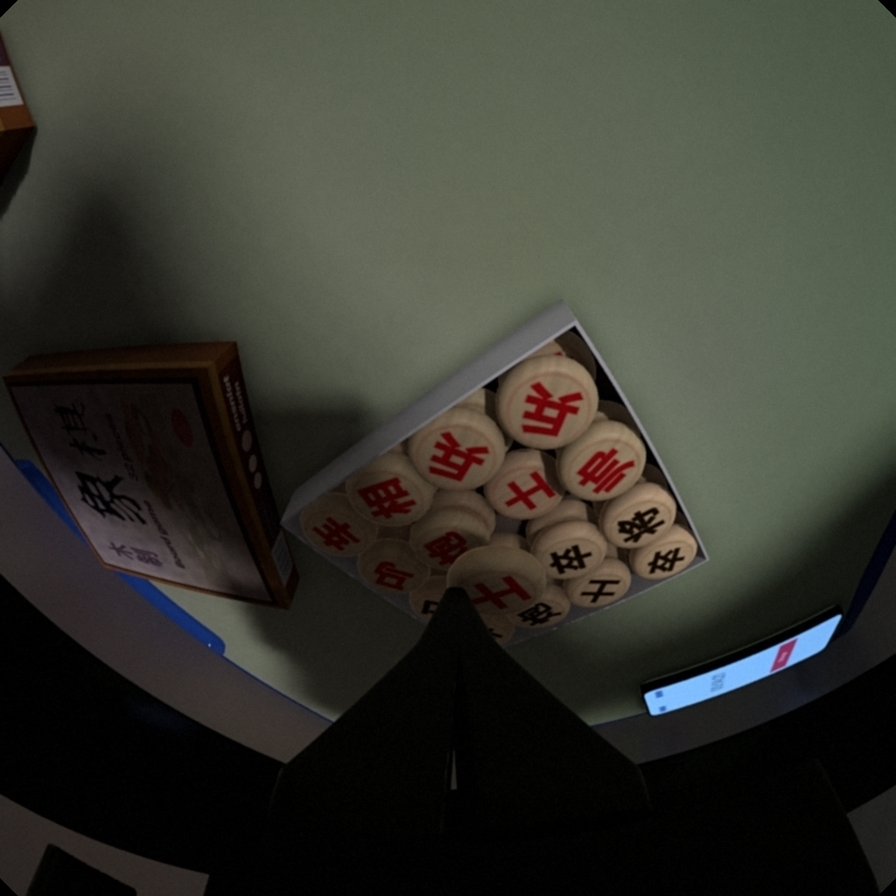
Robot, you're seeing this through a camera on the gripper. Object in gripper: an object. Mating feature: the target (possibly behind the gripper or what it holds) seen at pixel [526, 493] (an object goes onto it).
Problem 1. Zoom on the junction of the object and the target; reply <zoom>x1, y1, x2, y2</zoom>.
<zoom>380, 410, 650, 680</zoom>
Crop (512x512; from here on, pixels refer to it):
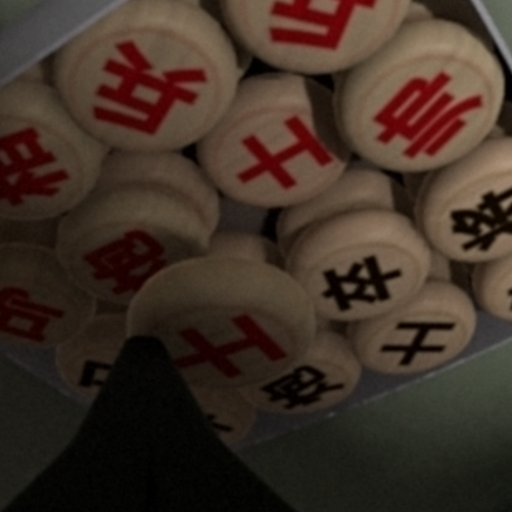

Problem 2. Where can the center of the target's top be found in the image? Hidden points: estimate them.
[277, 158]

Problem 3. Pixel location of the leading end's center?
[221, 304]

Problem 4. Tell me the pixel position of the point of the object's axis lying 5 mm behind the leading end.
[221, 332]

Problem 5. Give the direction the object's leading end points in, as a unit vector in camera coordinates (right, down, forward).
[0.09, -0.61, 0.79]

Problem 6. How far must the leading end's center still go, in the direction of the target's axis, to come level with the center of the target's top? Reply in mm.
26.4 mm

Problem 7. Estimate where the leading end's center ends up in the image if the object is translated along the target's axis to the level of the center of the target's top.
[216, 179]

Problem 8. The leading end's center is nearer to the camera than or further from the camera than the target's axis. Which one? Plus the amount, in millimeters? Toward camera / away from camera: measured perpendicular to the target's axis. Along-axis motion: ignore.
Further, 3.5 mm

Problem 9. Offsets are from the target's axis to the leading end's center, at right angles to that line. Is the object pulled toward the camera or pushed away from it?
pushed

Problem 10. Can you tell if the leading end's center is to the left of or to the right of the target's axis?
Left

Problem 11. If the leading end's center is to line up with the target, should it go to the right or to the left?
Right
